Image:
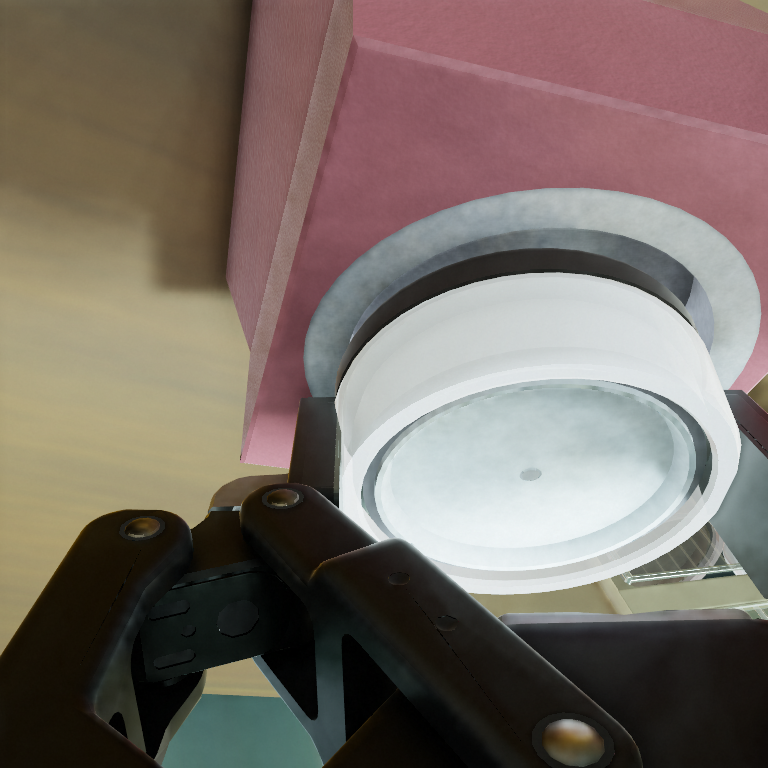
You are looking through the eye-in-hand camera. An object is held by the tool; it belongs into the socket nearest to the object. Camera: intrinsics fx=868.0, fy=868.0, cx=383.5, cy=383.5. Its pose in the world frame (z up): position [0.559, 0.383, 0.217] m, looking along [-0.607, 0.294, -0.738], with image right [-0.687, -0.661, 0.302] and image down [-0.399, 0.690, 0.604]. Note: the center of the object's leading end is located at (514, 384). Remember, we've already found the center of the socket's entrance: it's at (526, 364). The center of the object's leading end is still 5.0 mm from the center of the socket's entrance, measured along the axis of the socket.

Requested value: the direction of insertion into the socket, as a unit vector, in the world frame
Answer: [-0.04, -0.35, -0.94]
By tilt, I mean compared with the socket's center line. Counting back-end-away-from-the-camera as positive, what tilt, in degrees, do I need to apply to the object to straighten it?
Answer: 3.8 degrees
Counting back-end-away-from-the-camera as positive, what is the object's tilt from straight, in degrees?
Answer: -3.8 degrees
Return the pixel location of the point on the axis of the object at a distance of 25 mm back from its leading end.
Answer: (533, 489)
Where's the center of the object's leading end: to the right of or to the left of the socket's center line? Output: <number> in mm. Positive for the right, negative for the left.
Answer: -3.1
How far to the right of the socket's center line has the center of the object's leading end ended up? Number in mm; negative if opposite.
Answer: -3.1
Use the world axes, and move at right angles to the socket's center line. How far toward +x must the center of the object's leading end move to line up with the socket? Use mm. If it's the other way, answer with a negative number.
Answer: -1.9
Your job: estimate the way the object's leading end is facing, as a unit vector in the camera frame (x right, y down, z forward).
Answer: [-0.03, -0.74, 0.67]
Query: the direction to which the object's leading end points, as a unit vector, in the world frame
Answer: [-0.09, -0.29, -0.95]
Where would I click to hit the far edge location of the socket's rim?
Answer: (540, 459)
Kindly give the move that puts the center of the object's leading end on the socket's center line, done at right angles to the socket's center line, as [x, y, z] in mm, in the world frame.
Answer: [-1.9, -2.2, 0.9]
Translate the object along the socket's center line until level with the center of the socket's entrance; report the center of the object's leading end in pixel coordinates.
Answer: (511, 365)
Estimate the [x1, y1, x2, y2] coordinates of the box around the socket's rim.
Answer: [346, 227, 713, 462]
